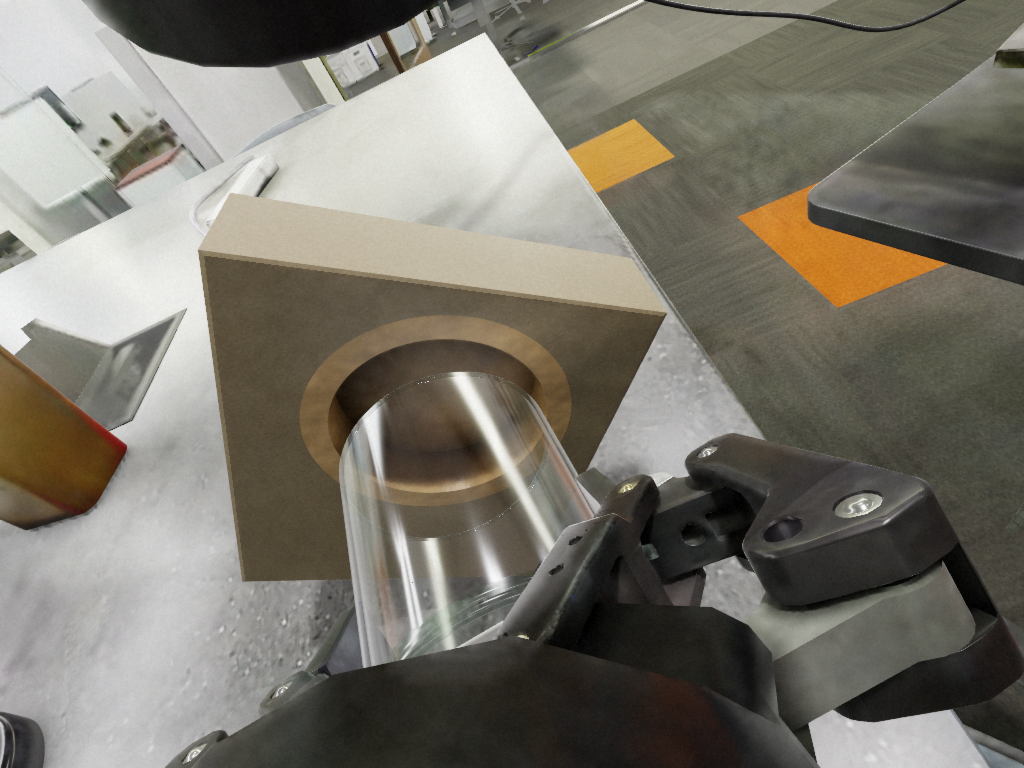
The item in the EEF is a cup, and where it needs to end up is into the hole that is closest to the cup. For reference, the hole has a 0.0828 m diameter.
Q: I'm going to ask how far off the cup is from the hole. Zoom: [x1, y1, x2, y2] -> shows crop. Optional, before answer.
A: [260, 250, 750, 740]
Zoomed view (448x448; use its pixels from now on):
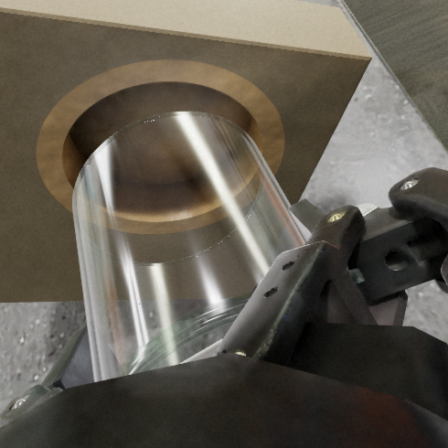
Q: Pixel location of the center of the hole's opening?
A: [166, 160]
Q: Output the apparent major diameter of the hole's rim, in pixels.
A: 201
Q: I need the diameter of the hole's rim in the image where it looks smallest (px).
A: 139
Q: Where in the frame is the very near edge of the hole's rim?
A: [158, 81]
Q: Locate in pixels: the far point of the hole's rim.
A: [171, 221]
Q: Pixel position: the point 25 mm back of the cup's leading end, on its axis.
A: [187, 234]
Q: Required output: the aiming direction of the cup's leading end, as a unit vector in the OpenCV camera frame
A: [-0.31, -0.51, 0.80]
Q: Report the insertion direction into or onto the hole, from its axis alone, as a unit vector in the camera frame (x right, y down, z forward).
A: [-0.16, -0.66, 0.73]
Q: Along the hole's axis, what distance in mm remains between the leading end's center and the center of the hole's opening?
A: 8.9 mm
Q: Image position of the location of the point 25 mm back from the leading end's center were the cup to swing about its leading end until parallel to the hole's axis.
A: [177, 243]
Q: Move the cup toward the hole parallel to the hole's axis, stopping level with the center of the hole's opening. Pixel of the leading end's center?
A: [171, 177]
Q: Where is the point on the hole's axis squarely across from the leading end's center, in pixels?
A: [167, 176]
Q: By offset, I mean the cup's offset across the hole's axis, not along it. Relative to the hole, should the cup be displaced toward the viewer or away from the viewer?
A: Toward the viewer
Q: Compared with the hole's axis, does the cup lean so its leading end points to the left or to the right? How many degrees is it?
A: 9° left
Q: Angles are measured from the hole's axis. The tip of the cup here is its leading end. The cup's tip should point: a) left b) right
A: b
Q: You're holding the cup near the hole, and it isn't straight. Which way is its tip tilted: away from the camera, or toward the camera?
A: away
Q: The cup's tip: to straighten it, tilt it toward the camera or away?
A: Toward, by 10°.
